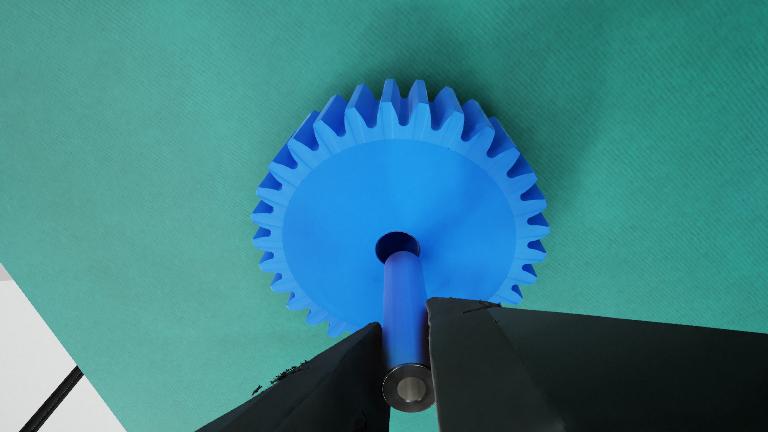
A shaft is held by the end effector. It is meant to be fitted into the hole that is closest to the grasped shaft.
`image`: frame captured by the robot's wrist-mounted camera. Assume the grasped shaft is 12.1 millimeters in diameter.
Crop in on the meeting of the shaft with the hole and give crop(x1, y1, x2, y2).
crop(350, 202, 580, 432)
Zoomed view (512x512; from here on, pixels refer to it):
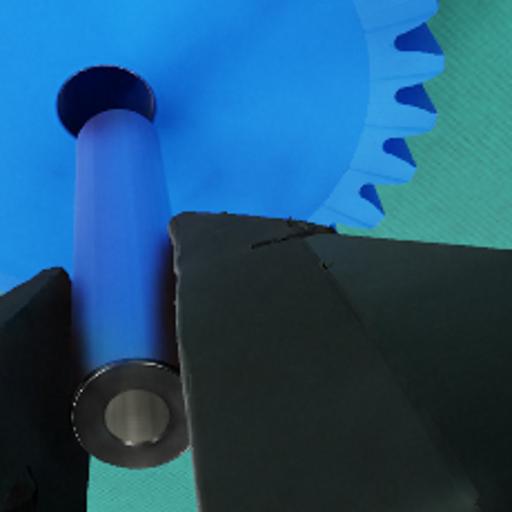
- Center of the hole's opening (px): x=106, y=107
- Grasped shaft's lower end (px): x=118, y=146
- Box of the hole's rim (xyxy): [60, 68, 152, 145]
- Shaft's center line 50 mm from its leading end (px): x=135, y=391
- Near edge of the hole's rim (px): x=106, y=67
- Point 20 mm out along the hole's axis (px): x=103, y=196
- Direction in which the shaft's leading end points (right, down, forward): [0.01, -0.32, 0.95]
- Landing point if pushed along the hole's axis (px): x=118, y=122
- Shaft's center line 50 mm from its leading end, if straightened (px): x=114, y=465

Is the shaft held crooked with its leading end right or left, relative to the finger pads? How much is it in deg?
0°

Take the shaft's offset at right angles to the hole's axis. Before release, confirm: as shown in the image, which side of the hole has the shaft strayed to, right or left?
Right

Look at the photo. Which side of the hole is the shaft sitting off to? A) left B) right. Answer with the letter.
B

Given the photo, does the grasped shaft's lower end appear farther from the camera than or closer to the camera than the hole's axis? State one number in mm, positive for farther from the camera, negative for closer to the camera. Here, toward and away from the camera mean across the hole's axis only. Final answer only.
+2.6

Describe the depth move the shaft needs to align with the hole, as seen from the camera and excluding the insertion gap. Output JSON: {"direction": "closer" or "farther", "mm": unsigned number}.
{"direction": "closer", "mm": 2.6}

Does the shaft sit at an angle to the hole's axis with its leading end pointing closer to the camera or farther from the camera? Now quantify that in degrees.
Farther, 11°

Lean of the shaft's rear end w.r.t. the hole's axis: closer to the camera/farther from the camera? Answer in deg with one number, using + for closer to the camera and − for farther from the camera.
+11
